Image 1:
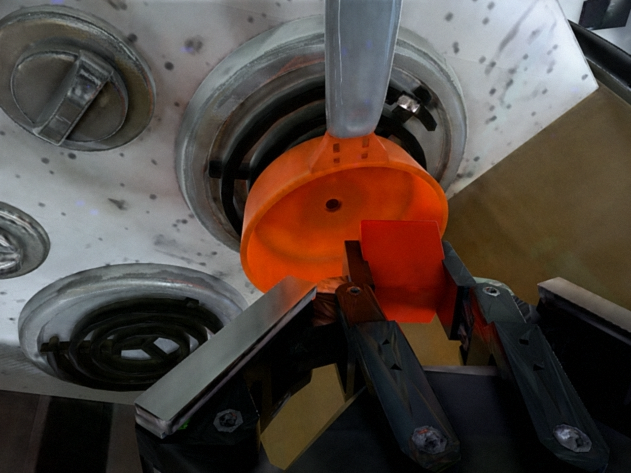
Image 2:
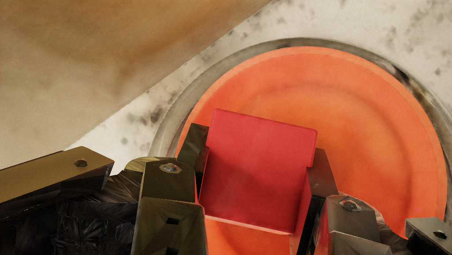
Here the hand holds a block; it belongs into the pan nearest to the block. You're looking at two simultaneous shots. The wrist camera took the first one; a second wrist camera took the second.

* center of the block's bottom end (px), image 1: (392, 241)
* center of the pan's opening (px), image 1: (347, 244)
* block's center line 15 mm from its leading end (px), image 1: (396, 272)
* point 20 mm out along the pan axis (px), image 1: (360, 282)
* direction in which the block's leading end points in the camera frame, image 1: [0.01, -0.81, 0.59]
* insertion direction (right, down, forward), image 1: [-0.21, -0.73, 0.65]
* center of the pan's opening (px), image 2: (303, 177)
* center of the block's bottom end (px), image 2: (246, 180)
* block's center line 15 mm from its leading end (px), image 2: (251, 175)
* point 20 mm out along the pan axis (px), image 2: (300, 174)
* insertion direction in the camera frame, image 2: [0.18, 0.14, 0.97]
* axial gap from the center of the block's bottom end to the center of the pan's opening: 5.8 mm
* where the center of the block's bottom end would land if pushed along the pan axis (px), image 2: (248, 181)
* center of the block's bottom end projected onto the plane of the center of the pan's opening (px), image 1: (388, 230)
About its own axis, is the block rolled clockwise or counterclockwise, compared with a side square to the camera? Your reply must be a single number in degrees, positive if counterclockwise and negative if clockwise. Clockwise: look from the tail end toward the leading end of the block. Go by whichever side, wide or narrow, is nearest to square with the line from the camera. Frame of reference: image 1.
-14
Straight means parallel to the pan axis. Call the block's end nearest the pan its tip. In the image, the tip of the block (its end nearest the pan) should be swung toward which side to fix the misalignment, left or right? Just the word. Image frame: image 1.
left
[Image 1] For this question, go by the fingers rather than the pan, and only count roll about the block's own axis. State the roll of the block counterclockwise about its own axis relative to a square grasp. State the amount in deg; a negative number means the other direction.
0
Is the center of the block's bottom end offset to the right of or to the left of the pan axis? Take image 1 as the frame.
right
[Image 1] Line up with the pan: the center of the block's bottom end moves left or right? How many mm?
left, 18.1 mm
